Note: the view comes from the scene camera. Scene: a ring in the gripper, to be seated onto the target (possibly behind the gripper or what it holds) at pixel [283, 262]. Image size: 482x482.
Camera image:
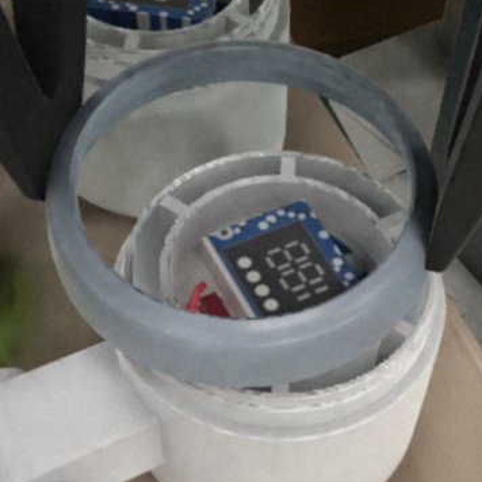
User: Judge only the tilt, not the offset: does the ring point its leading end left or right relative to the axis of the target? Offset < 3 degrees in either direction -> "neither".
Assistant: neither
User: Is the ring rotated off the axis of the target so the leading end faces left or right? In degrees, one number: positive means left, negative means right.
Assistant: -1
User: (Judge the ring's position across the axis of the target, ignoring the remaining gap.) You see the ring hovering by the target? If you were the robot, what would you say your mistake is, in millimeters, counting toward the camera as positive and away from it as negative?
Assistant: -1.6 mm
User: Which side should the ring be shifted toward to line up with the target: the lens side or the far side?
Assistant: the lens side
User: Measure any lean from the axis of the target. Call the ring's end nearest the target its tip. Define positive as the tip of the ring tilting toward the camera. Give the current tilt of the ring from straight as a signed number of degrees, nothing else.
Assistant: -4
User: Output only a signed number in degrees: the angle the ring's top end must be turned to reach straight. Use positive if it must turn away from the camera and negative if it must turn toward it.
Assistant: 4
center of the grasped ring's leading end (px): (247,216)
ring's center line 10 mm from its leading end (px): (246,177)
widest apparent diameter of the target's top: 312 px
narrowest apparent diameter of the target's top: 249 px
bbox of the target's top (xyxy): [123, 149, 435, 399]
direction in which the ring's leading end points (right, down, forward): [-0.09, 0.49, 0.86]
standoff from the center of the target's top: 9.6 mm
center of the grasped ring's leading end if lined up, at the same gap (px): (285,226)
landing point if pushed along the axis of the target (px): (247,253)
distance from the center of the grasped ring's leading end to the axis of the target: 6.1 mm
